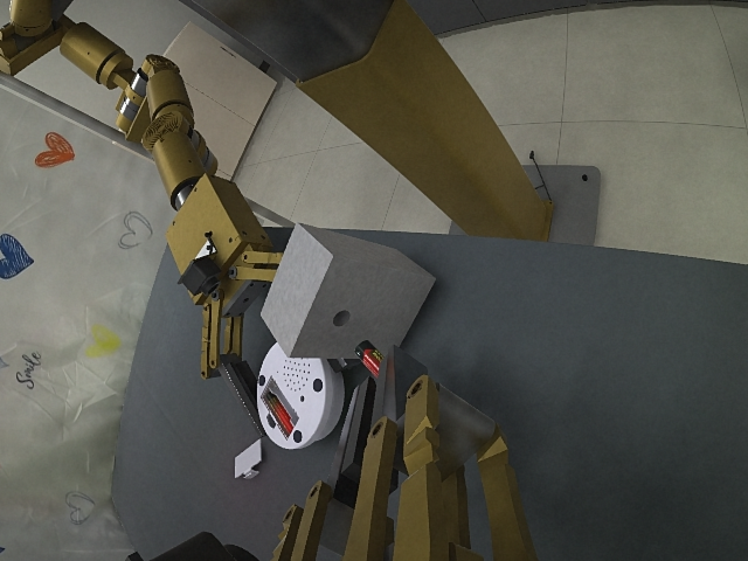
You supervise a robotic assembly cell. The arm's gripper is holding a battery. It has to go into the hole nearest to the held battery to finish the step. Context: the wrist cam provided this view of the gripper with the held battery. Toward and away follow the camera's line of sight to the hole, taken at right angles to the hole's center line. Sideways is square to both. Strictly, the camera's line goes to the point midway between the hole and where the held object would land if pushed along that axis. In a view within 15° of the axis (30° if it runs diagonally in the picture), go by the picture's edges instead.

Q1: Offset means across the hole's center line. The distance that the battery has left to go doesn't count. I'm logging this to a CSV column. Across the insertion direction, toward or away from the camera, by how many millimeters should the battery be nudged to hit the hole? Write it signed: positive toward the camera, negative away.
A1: 3.8
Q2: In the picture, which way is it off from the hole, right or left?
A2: left
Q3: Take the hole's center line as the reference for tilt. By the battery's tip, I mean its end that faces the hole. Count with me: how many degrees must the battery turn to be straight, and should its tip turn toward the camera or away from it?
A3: 12 degrees, away from the camera.
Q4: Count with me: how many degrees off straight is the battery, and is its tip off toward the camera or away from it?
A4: 12 degrees, toward the camera.
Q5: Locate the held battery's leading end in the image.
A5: [360, 345]
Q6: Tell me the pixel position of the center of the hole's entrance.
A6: [341, 318]
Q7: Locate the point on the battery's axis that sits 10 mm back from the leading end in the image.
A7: [372, 358]
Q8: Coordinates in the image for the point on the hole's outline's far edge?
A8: [345, 323]
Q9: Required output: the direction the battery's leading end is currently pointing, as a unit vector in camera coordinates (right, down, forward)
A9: [-0.63, -0.59, 0.50]
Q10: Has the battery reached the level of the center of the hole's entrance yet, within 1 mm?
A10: No
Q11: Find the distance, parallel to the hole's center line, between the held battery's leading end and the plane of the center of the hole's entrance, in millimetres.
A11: 20.1 mm
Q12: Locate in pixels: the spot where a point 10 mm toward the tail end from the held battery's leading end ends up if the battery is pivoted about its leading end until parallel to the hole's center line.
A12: [370, 356]
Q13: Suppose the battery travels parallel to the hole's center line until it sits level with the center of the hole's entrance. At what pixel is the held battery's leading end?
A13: [341, 324]
